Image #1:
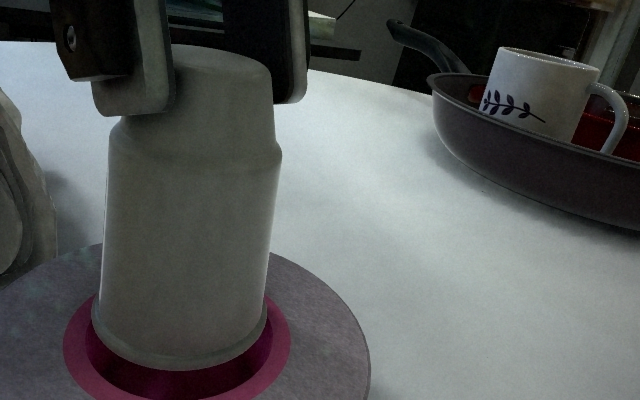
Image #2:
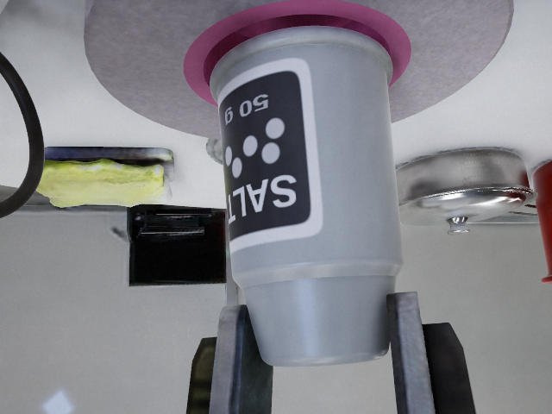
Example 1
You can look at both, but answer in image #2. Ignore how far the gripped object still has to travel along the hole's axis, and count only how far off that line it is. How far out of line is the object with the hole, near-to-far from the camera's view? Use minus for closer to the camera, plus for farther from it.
-3.4 mm
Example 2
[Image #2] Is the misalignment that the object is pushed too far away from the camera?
No
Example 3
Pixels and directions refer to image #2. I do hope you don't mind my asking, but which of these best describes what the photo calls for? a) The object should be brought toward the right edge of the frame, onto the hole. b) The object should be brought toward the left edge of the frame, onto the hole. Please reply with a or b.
b
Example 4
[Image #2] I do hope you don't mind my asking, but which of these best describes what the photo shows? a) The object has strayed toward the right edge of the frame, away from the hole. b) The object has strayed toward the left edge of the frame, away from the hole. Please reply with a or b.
a
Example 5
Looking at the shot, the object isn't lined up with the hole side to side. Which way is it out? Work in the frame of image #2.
Right
